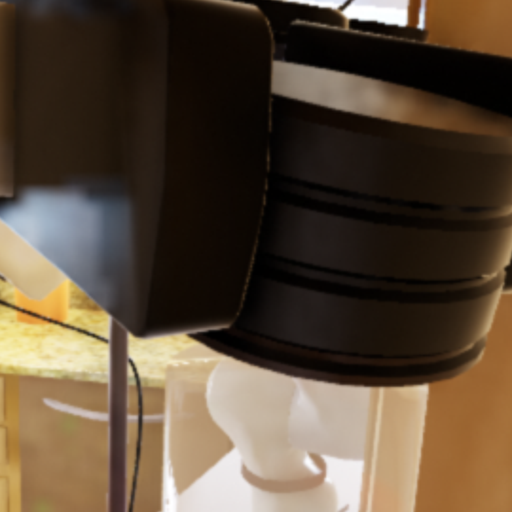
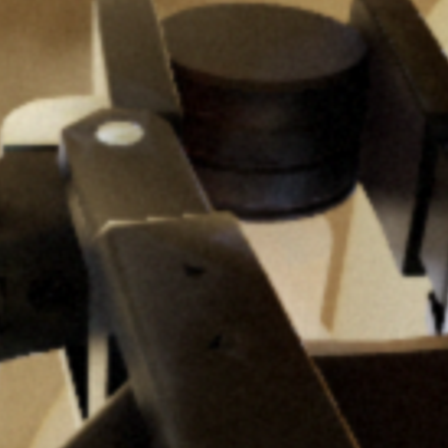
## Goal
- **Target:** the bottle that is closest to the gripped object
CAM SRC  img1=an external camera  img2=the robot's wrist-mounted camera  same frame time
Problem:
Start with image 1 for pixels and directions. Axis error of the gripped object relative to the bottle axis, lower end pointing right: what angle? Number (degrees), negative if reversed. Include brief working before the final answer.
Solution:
Lower end at [321, 306]
10 mm back along its center line: [342, 198]
If it were straight, that would be at [330, 194]
The difference has a component of 12.3 px right
At about 11.74 px/mm, that's 12.3 / 11.74 = 1.0 mm
Its top leans asin(1.0 / 10) = 6° that way, so its lower end points left
So: -6
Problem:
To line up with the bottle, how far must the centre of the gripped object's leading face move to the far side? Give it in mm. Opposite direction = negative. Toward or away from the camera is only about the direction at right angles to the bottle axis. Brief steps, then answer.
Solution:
Image 1: lower end at [321, 306], bottle at [299, 371]
Image 2: lower end at [249, 170], bottle at [240, 232]
Let g be the gap along the axis, d the offset away from image 1's camera, and s the offset to the right in image 1
s ≈ 1.6 mm
In image 1 it looks 5.8 mm out along the axis: 0.95 g + 0.31 d = 5.8
In image 2 it looks 8.4 mm out along the axis: 0.77 g - 0.57 d + 0.29 s = 8.4
Solving: g = 7.4 mm, d = -3.9 mm
So: 3.9
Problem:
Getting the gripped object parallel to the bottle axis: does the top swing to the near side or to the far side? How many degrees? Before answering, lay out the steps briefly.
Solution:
Lower end at [321, 306]
10 mm back along its center line: [342, 198]
If it were straight, that would be at [330, 194]
The difference has a component of 1.6 px to the near side
At about 1.1 px/mm, that's 1.6 / 1.1 = 1.5 mm
Its top leans asin(1.5 / 10) = 9° that way, so its lower end points to the far side
So: Far side, 9°
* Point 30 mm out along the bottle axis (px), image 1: [323, 43]
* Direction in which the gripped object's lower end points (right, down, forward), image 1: [-0.20, 0.90, 0.38]
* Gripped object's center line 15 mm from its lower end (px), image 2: [256, 66]
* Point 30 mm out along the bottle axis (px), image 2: [259, 42]
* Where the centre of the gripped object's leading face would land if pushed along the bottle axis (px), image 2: [244, 213]
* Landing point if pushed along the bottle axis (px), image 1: [314, 385]
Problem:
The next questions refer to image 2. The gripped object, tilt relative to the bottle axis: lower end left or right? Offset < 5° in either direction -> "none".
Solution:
none
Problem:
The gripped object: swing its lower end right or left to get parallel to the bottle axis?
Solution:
Left
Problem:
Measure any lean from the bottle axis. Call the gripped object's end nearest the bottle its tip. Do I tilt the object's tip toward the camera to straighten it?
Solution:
No.
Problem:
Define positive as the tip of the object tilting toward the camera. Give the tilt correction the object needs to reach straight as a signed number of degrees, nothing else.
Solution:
-10
